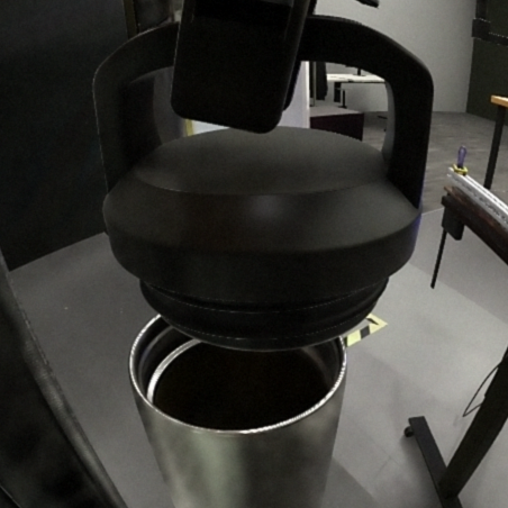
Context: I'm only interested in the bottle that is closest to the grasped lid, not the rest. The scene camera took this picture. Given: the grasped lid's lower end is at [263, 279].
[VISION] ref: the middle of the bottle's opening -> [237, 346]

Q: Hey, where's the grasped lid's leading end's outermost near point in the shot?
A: [271, 356]

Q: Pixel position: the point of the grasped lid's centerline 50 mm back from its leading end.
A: [260, 95]

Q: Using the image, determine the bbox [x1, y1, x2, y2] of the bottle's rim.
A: [133, 289, 341, 429]

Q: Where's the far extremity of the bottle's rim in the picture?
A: [236, 289]

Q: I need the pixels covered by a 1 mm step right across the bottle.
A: 3.0

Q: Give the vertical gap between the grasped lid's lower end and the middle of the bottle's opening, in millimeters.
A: 30.3 mm

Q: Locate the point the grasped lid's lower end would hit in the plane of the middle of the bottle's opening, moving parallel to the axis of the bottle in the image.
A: [265, 359]

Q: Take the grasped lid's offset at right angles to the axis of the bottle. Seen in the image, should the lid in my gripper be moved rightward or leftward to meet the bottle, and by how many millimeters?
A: Leftward, 9.1 mm

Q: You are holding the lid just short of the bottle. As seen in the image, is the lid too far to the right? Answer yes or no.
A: Yes

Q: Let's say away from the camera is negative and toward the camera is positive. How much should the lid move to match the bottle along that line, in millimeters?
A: -7.2 mm

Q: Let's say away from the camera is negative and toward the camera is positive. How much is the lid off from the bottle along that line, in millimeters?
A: +7.2 mm

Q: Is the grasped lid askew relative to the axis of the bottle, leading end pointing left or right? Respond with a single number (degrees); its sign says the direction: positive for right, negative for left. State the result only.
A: -0.7

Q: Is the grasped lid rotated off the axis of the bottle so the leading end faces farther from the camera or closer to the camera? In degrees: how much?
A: farther, 1.0°
